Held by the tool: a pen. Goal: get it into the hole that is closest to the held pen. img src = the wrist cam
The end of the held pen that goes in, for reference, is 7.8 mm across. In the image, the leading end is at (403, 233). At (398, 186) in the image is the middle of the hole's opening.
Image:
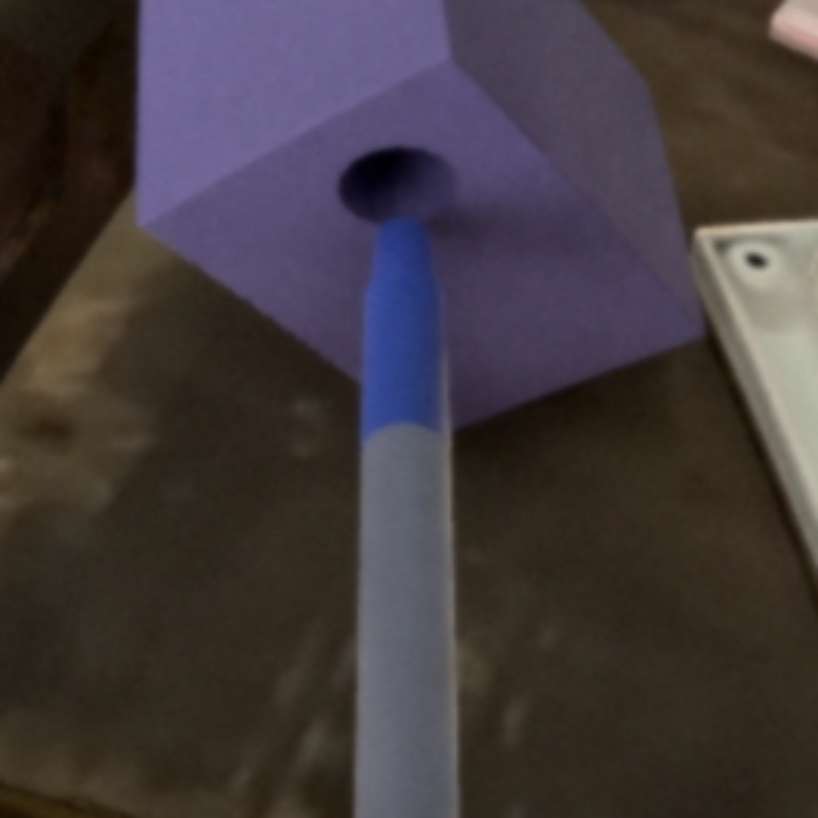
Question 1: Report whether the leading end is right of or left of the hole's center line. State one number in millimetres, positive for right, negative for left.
0.0
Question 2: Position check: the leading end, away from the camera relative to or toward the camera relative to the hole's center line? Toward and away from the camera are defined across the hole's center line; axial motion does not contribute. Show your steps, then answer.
Leading end at (403, 233), hole at (398, 186)
Gap along the axis ≈ 3.2 mm
Pushed straight in, it lands at (401, 213)
Its miss has a component of 27.0 px away from the camera
Scale that way ≈ 6.18 px/mm
Offset = 27.0 / 6.18 = 4.4 mm
Answer: Away
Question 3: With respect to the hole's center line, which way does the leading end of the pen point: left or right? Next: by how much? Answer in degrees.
3° right
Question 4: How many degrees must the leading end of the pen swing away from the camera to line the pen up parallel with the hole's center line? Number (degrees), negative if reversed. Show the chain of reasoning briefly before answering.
If it were straight, the pen would be seen about 46° from end-on
It's seen about 34° from end-on
Its rear end leans 46 - 34 = 12° toward the camera, so its leading end points away from the camera
Answer: -12
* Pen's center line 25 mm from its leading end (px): (404, 373)
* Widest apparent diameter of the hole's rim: 121 px
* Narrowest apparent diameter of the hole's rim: 78 px
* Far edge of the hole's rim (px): (402, 225)
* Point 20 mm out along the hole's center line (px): (412, 321)
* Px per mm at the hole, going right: 9.7
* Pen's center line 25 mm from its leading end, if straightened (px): (421, 408)
